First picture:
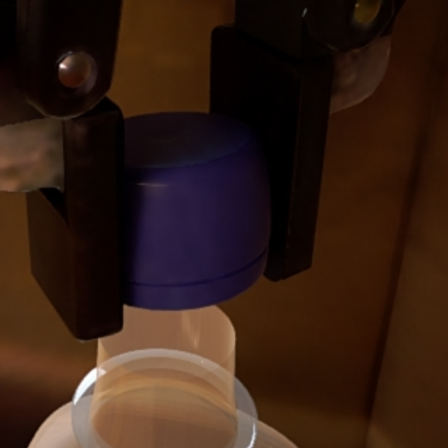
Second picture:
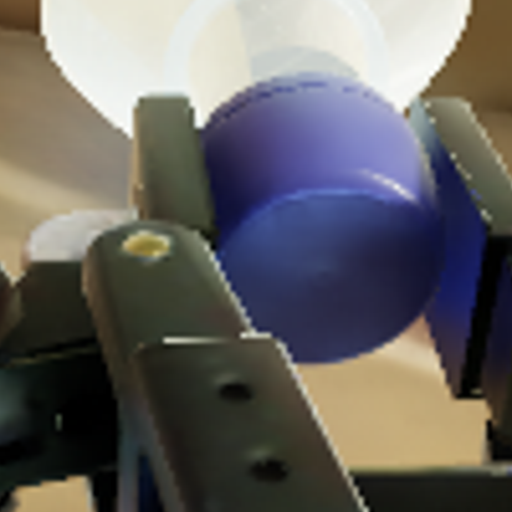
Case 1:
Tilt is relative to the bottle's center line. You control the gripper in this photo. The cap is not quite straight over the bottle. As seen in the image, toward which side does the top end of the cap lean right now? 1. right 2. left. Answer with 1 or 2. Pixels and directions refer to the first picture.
2
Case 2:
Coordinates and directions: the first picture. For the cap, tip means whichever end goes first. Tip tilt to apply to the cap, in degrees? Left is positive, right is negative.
+5°
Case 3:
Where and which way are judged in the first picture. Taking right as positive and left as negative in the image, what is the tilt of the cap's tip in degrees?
5°
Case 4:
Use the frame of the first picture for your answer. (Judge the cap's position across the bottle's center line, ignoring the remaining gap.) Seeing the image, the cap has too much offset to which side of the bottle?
The right
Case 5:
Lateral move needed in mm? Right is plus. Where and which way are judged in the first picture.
-0.7 mm
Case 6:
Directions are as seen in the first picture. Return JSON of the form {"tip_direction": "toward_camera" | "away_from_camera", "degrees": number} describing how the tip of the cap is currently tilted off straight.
{"tip_direction": "toward_camera", "degrees": 7}
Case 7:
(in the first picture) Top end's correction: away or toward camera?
toward
